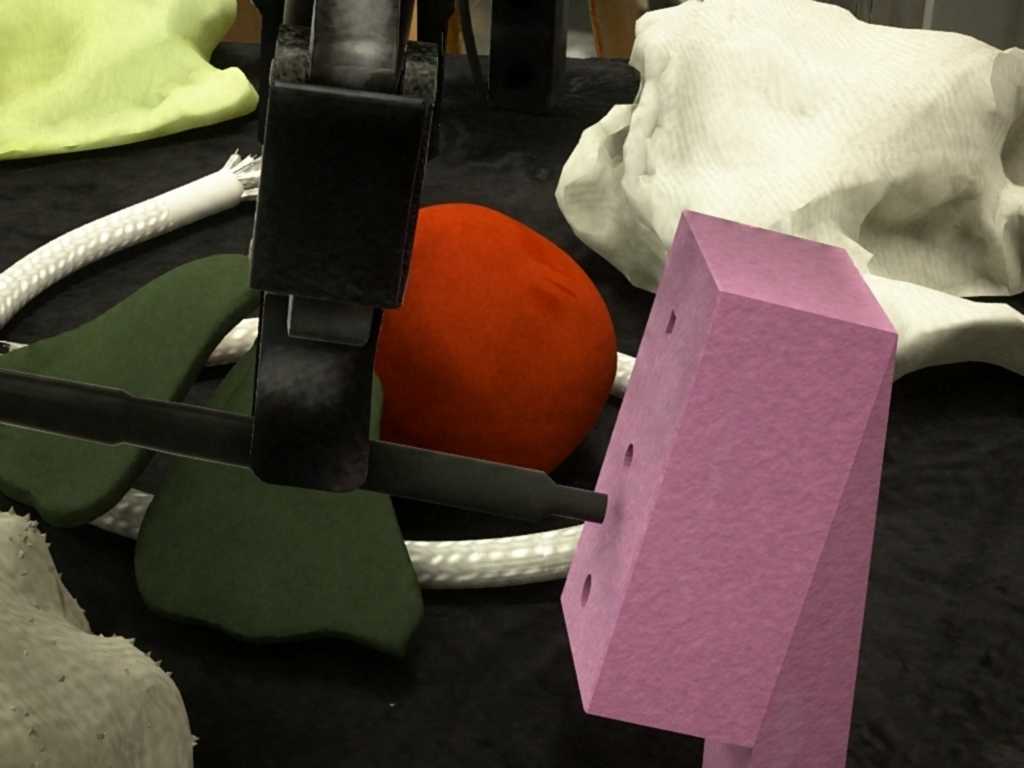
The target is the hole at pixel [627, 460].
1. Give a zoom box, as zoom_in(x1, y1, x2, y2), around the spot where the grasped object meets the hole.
zoom_in(490, 410, 720, 640)
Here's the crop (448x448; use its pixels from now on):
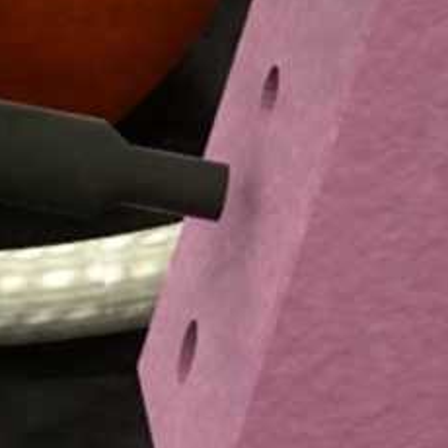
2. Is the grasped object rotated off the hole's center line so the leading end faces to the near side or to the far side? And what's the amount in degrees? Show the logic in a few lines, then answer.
Leading end at (222, 193)
10 mm back along its center line: (125, 174)
If it were straight, that would be at (127, 171)
The difference has a component of 1.2 px to the far side
At about 1.94 px/mm, that's 1.2 / 1.94 = 0.6 mm
Its rear end leans asin(0.6 / 10) = 3° that way, so its leading end points to the near side
=> 3° to the near side
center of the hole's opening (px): (268, 98)
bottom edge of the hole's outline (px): (260, 133)
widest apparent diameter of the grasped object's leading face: 60 px
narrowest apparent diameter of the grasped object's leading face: 9 px
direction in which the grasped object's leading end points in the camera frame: [0.98, 0.19, 0.11]
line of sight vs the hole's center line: 77°
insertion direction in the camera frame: [0.96, 0.22, 0.17]
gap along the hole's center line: 2.7 mm
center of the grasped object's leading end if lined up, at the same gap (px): (242, 93)
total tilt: 4°
